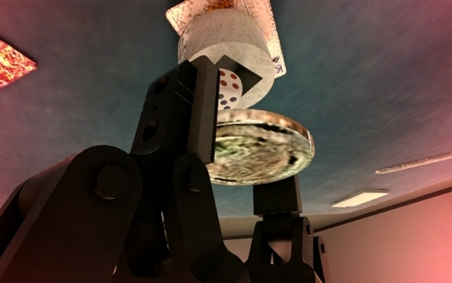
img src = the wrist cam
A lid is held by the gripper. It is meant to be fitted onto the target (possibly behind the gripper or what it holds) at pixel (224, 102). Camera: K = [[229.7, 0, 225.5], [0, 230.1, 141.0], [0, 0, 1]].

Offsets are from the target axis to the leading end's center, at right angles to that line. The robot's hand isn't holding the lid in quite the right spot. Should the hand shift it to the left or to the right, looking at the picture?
It should shift it to the left.
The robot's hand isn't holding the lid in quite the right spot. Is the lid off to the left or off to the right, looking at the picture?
It's off to the right.
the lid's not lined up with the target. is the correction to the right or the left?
to the left
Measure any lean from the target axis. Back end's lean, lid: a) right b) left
b
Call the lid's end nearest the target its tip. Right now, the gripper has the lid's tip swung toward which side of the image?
Right
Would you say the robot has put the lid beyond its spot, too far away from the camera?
No
